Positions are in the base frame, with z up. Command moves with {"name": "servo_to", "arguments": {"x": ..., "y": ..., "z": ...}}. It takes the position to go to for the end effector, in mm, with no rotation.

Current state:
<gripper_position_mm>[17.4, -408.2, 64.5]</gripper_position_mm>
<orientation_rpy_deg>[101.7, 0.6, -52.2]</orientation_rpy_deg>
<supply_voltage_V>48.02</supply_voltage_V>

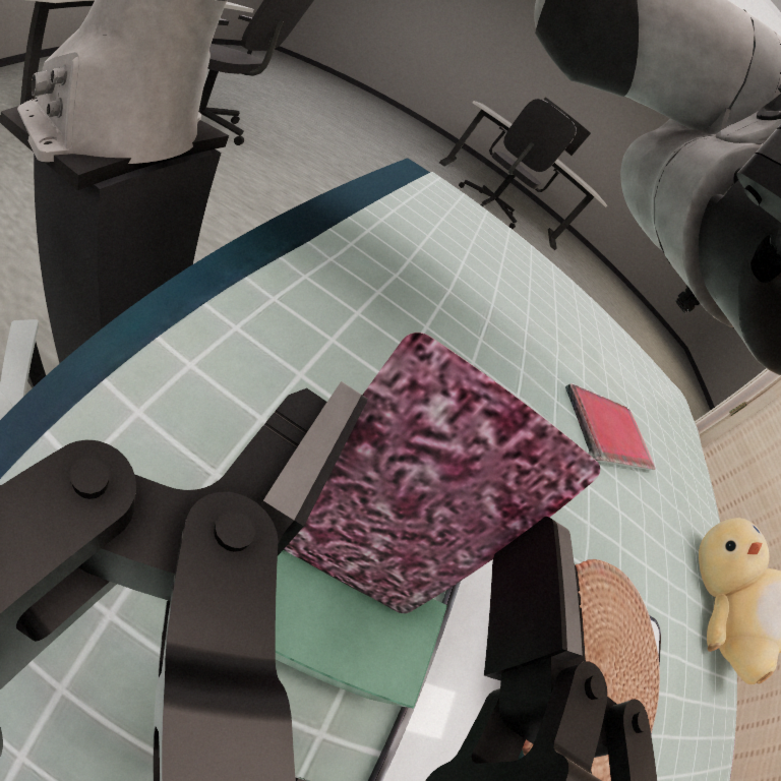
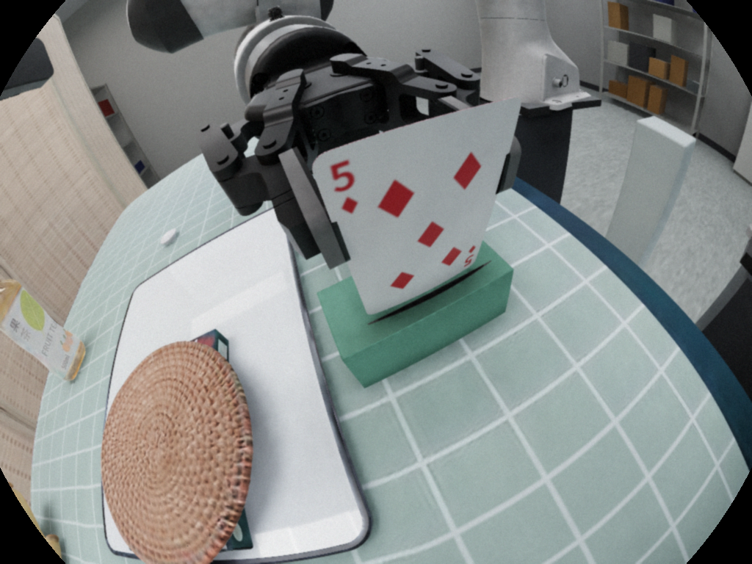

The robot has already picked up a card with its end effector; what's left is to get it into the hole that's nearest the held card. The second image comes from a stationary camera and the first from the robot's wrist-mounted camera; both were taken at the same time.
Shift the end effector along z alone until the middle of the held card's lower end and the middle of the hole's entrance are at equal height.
{"name": "servo_to", "arguments": {"x": 17.4, "y": -408.2, "z": 62.3}}

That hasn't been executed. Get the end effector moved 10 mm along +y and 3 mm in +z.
{"name": "servo_to", "arguments": {"x": 17.4, "y": -398.2, "z": 67.5}}

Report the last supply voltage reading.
48.02 V
